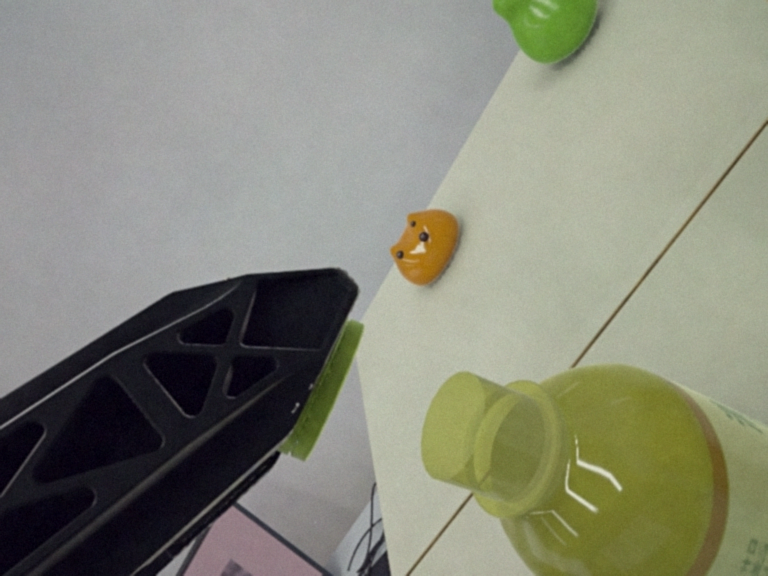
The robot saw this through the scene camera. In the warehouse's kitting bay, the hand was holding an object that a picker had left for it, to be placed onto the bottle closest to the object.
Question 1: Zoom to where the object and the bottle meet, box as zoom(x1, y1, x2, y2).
zoom(220, 246, 550, 576)
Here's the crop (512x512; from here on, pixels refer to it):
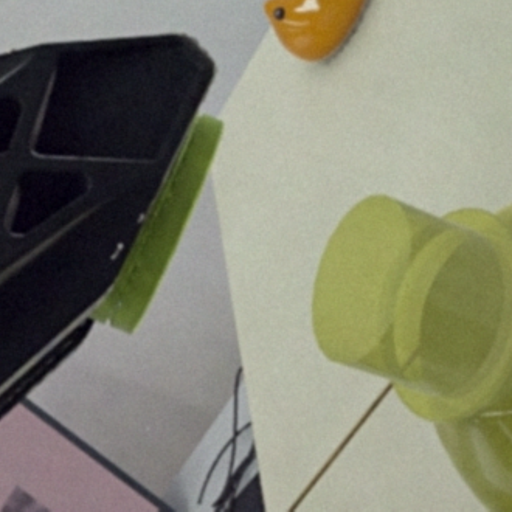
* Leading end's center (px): (180, 225)
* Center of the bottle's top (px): (357, 275)
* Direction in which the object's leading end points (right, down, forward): [0.91, 0.41, 0.05]
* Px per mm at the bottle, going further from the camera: 3.7
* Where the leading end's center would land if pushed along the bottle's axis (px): (353, 287)
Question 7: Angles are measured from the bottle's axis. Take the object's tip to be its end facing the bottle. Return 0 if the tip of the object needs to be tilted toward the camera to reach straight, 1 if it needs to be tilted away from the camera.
1
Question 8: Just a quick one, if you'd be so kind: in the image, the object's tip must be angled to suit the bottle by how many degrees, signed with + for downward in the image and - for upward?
-4°
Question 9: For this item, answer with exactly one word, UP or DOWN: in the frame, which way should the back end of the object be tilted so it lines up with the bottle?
DOWN
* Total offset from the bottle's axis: 1.7 mm
